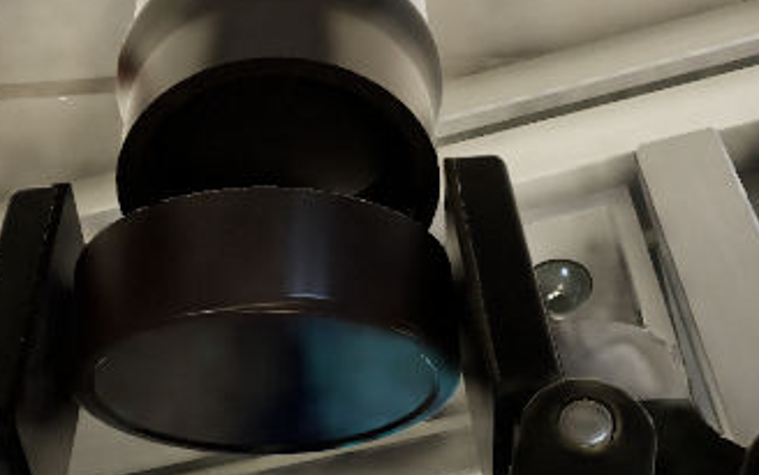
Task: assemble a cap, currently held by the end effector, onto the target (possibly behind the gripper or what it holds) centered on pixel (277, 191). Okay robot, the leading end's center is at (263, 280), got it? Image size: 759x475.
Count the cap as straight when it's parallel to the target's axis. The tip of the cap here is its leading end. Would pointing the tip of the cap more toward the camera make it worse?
Yes
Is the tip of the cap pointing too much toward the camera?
Yes
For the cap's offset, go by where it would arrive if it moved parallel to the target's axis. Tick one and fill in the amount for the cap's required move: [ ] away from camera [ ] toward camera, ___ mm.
Toward camera, 6.0 mm
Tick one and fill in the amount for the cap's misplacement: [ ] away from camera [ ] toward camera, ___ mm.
Away from camera, 6.0 mm
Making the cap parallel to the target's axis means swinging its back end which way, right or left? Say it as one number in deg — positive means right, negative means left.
-1
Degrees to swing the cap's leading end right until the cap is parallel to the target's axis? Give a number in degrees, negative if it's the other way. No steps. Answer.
+1
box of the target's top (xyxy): [114, 58, 441, 307]
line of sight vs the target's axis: 40°
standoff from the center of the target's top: 9.3 mm
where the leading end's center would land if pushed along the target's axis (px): (263, 227)
